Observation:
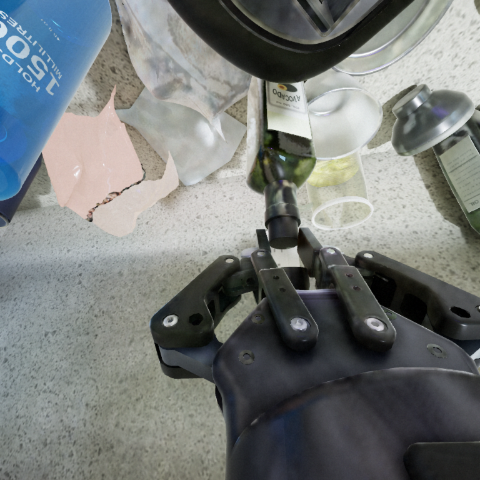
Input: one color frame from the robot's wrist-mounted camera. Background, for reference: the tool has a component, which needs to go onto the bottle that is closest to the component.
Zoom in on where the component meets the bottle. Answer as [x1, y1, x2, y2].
[220, 210, 320, 310]
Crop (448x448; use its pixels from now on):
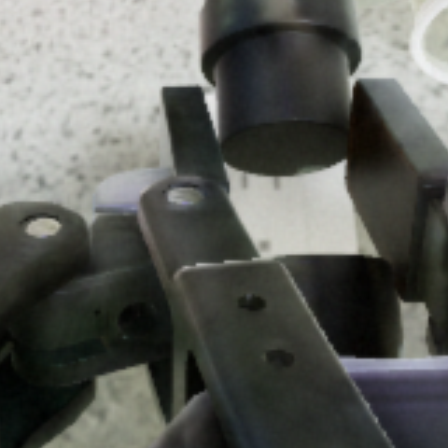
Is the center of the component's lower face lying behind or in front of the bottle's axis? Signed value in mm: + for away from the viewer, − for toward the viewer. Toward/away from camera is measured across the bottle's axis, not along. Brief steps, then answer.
Leading end at (296, 268), bottle at (286, 151)
Gap along the axis ≈ 26.1 mm
Pushed straight on, it lands at (285, 121)
Its miss has a component of 29.2 px toward the viewer
Scale that way ≈ 2.43 px/mm
Offset = 29.2 / 2.43 = 12.0 mm
So: -12.0
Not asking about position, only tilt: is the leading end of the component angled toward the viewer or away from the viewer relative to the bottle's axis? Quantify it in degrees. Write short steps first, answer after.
Leading end at (296, 268)
10 mm back along its center line: (301, 332)
If it were straight, that would be at (300, 331)
The difference has a component of 2.6 px away from the viewer
At about 1.63 px/mm, that's 2.6 / 1.63 = 1.6 mm
Its rear end leans asin(1.6 / 10) = 9° that way, so its leading end points toward the viewer
So: 9° toward
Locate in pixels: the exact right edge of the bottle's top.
(356, 146)
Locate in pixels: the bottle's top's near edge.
(283, 121)
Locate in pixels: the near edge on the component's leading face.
(295, 253)
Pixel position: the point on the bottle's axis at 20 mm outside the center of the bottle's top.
(293, 256)
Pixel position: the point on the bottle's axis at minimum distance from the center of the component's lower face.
(295, 290)
